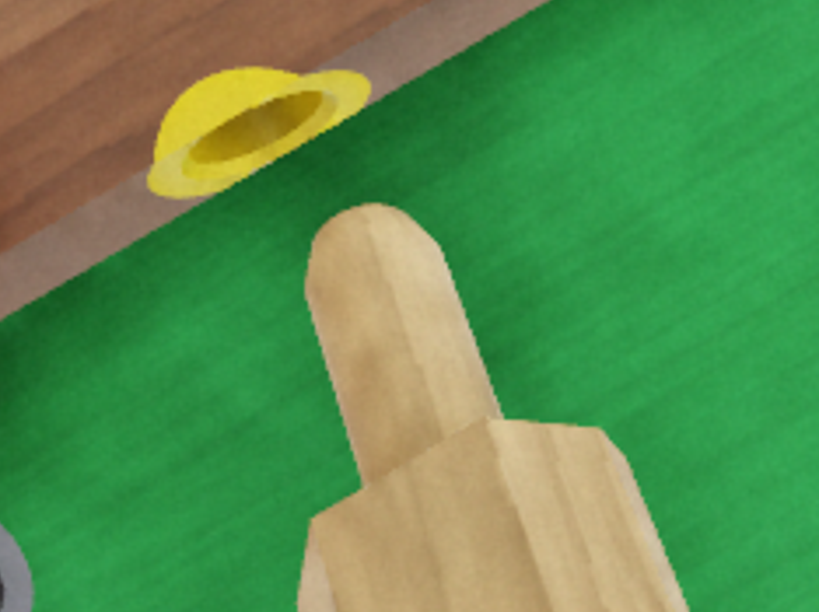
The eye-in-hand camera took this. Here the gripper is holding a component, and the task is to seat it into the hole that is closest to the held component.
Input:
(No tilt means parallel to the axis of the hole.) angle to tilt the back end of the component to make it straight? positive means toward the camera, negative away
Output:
-31°
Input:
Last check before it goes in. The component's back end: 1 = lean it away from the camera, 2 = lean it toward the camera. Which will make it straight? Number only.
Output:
1
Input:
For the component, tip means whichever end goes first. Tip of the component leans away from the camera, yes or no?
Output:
Yes
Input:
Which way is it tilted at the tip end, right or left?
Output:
right
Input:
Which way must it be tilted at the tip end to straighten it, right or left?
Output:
left
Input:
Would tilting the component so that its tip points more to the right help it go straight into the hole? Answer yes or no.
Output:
no
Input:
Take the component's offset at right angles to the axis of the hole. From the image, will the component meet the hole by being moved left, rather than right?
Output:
Yes
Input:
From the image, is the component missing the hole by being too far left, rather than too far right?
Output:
No
